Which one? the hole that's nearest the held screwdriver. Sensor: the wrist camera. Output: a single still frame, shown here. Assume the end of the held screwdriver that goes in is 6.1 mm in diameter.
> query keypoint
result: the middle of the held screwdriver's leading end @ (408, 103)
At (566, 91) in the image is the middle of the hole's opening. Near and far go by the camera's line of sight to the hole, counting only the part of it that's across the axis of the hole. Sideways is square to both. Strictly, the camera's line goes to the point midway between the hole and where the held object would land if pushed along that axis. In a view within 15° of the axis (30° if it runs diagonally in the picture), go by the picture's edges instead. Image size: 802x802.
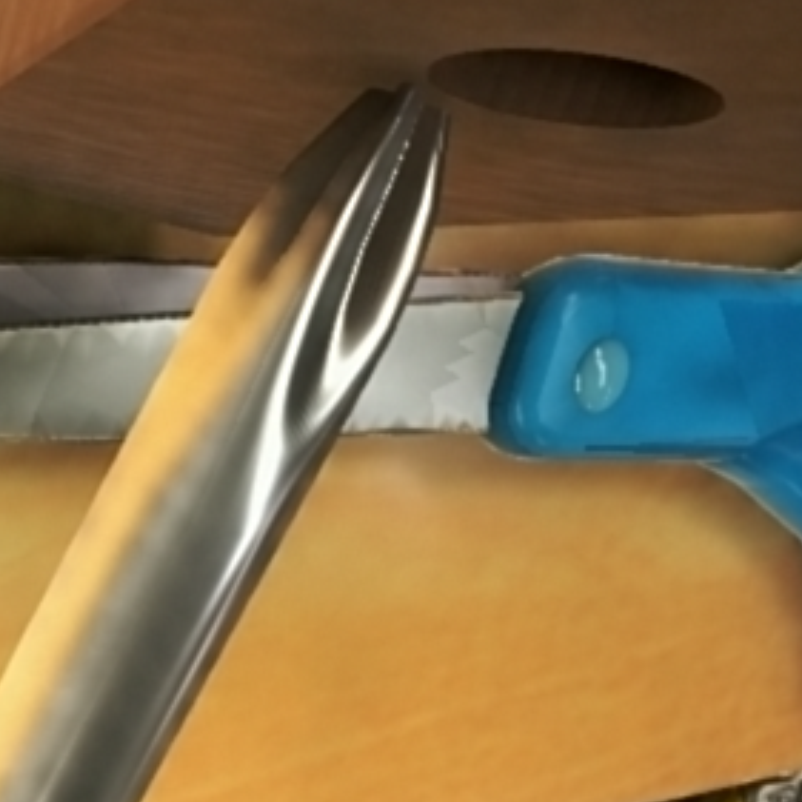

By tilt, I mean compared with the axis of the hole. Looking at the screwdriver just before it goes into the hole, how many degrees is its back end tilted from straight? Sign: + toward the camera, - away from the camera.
+12.9°
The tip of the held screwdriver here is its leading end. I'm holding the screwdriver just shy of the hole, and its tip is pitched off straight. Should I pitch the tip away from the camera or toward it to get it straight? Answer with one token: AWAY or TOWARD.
TOWARD
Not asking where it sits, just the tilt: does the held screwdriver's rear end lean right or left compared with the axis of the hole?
Left
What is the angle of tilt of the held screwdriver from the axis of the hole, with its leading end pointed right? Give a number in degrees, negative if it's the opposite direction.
9.8
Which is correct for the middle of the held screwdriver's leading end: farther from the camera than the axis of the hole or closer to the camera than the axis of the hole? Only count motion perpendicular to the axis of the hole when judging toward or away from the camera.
Farther
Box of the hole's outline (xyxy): [426, 48, 726, 128]
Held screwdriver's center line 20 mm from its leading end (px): (114, 649)
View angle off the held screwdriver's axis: 65.6°
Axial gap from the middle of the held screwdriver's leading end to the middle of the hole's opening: 1 mm
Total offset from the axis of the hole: 5 mm
